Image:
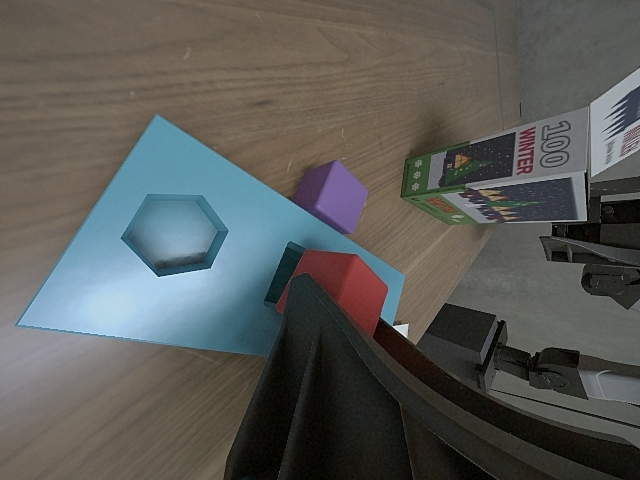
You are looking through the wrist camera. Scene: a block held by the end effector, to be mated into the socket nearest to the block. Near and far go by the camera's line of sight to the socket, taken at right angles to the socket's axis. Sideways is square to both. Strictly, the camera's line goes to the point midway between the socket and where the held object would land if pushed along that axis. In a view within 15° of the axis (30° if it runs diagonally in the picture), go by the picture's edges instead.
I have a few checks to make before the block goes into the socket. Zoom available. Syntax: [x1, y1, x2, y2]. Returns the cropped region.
[230, 210, 410, 390]
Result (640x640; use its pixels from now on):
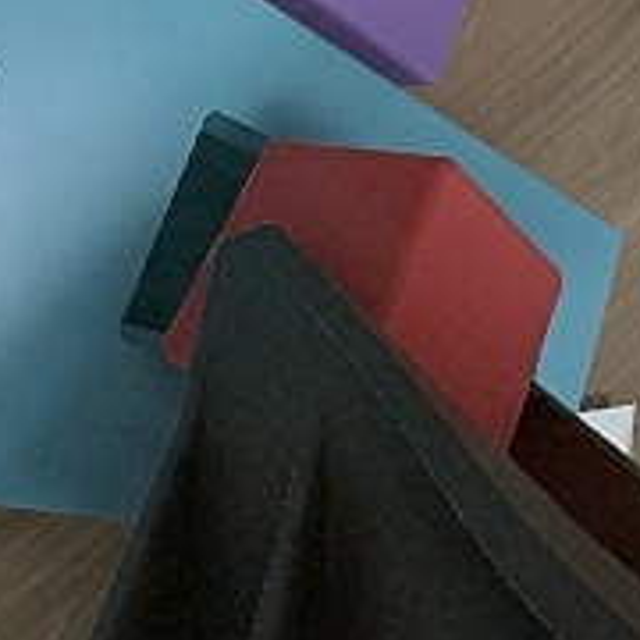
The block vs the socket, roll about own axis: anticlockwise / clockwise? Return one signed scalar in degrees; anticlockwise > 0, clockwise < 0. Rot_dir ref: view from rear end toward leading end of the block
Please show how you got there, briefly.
Across its leading end, its midline runs from (236, 392) to (333, 189)
Matched to the socket, that would run from (249, 396) to (322, 182)
So it's rolled about 9° clockwise
Answer: -9
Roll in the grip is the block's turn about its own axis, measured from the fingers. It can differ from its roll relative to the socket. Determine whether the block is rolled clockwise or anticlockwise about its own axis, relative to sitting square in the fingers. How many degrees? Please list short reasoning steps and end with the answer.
Across its leading end, its midline runs from (236, 392) to (333, 189)
Square in the fingers, that would run from (248, 396) to (323, 182)
So it's rolled about 9° clockwise
Answer: Clockwise, 9°
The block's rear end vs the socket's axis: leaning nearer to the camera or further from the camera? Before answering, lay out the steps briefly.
If it were straight, the block would be seen about 38° from end-on
It's seen about 44° from end-on
Its rear end leans 44 - 38 = 6° further from the camera, so its leading end points nearer to the camera
Answer: Further
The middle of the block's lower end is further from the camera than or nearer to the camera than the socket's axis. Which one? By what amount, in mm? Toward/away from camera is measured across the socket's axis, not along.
Further, 5.5 mm
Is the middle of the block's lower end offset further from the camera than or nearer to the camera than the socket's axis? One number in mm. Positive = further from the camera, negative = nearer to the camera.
5.5
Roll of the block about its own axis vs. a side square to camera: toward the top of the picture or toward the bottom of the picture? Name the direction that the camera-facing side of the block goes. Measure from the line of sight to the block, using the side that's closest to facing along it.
Up
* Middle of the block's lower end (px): (287, 285)
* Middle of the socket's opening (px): (257, 255)
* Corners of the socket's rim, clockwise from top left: (209, 105), (370, 189), (300, 390), (113, 339)
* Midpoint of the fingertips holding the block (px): (333, 270)
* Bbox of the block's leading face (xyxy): [153, 133, 389, 427]
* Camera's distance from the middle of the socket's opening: 14.5 cm
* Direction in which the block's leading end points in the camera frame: [-0.69, -0.04, 0.72]
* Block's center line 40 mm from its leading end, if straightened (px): (449, 344)
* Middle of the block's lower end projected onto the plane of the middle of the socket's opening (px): (273, 280)
